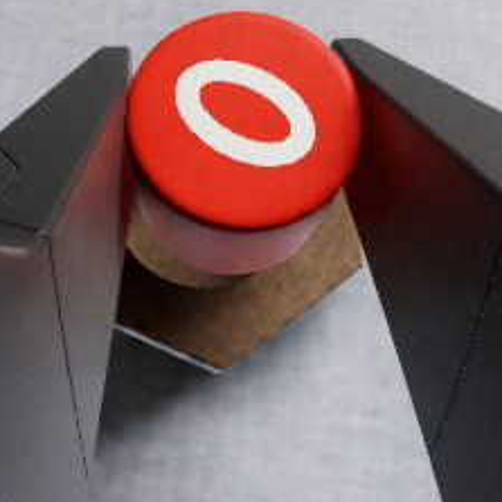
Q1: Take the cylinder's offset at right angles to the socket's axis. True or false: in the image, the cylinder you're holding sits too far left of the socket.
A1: False
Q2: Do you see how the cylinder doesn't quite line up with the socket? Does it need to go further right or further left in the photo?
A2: It needs to go further left.
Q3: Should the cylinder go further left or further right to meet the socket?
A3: left
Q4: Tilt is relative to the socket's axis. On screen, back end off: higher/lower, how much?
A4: Higher, 1.9°
